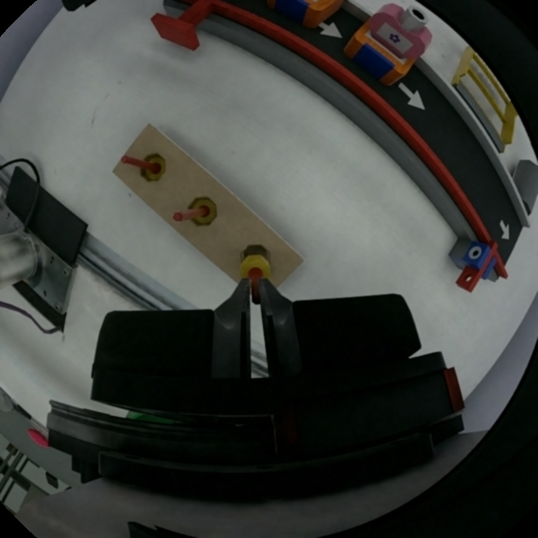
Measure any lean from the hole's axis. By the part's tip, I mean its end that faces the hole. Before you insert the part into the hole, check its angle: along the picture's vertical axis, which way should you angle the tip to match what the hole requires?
Down
